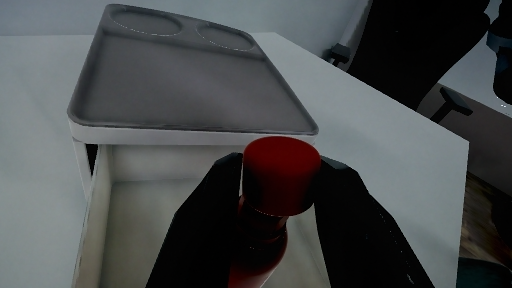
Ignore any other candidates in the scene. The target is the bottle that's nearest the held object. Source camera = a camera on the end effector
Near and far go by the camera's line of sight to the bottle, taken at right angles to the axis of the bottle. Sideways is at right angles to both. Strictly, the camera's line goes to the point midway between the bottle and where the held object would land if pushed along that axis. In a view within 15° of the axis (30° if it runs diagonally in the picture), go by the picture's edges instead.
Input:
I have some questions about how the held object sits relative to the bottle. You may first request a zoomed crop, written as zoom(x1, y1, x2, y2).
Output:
zoom(190, 118, 360, 288)
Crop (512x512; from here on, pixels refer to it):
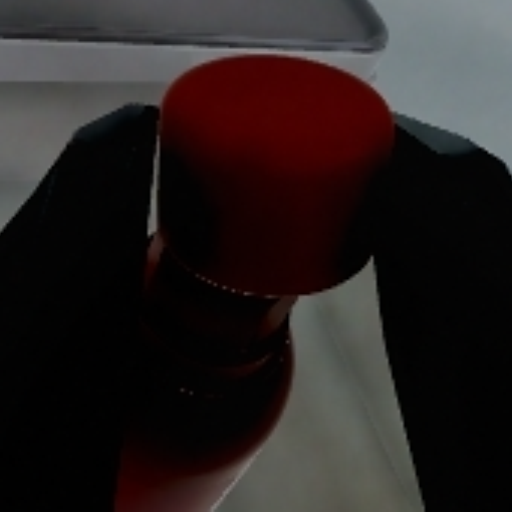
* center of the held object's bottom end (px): [265, 223]
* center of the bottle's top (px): [242, 231]
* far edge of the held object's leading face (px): [297, 170]
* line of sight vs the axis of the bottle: 43.0°
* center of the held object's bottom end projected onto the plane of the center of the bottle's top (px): [242, 263]
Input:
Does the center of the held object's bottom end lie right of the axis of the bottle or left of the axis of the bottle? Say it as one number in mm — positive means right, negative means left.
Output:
2.3
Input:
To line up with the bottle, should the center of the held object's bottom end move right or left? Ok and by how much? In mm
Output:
left, 2.3 mm
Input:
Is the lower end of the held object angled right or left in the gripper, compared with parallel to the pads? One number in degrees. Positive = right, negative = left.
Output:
-0.5
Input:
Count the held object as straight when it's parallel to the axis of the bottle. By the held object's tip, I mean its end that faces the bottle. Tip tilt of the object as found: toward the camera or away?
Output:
As found, the tip is tilted 7.1° toward the camera.
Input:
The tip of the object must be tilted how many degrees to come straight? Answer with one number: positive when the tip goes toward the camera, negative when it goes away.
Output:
-7.1°
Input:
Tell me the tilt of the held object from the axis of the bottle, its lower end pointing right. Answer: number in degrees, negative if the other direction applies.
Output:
18.7
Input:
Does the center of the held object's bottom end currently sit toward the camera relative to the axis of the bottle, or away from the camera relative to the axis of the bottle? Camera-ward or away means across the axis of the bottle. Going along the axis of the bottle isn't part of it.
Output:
toward
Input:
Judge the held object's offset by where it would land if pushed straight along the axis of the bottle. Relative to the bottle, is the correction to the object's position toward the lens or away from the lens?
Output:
Away from the lens
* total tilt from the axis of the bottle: 20.0°
